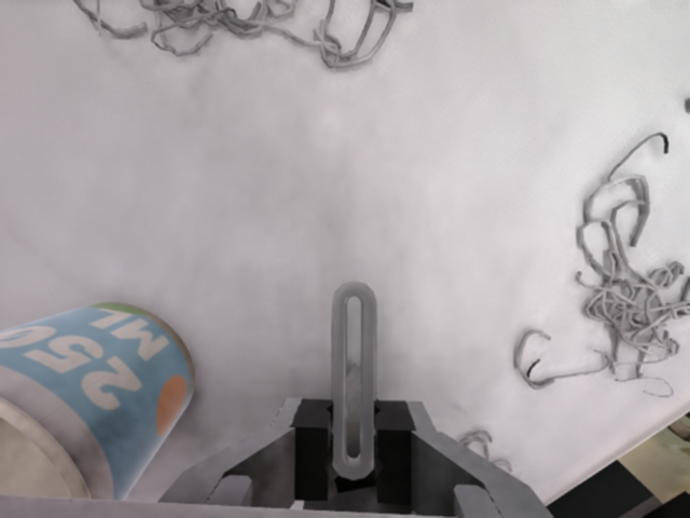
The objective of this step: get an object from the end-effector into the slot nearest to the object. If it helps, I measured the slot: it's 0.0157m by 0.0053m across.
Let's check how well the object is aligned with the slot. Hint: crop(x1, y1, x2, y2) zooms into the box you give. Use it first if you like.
crop(140, 238, 420, 518)
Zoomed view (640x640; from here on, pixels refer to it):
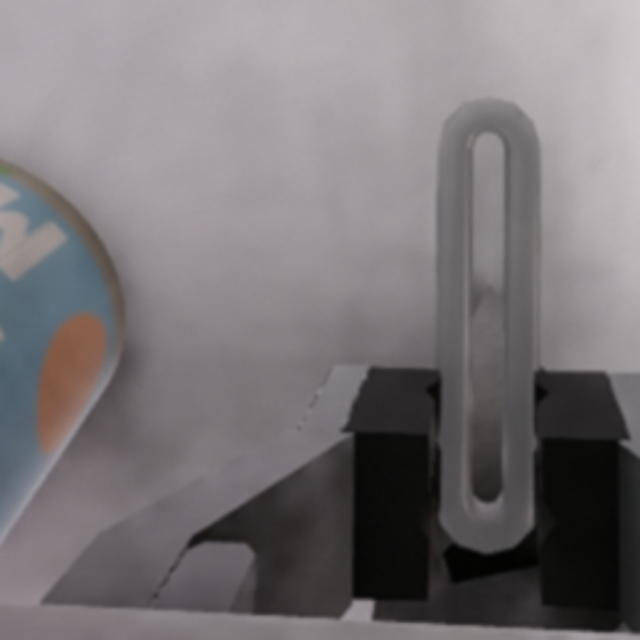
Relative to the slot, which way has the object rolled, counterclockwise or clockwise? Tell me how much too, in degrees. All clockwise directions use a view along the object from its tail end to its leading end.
1° counterclockwise
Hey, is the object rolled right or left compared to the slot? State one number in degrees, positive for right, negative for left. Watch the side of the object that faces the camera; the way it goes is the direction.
+1
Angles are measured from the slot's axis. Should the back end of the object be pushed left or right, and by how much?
Left, 19°
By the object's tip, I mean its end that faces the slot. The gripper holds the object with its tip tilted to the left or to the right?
The tip is tilted to the left.
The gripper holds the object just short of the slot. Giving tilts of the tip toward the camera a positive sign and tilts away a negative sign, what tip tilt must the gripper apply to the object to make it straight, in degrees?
-9°
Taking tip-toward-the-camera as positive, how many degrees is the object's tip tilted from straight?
9 degrees
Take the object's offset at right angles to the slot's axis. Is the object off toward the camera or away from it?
toward
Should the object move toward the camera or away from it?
away
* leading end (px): (486, 547)
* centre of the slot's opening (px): (496, 553)
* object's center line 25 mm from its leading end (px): (487, 355)
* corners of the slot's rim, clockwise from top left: (442, 545), (549, 522), (553, 562), (440, 586)
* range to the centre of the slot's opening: 10.8 cm
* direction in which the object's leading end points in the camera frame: [-0.01, 1.00, -0.05]
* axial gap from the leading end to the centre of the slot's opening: 3 mm
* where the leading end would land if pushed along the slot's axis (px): (493, 566)
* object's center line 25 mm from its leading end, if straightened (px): (432, 391)
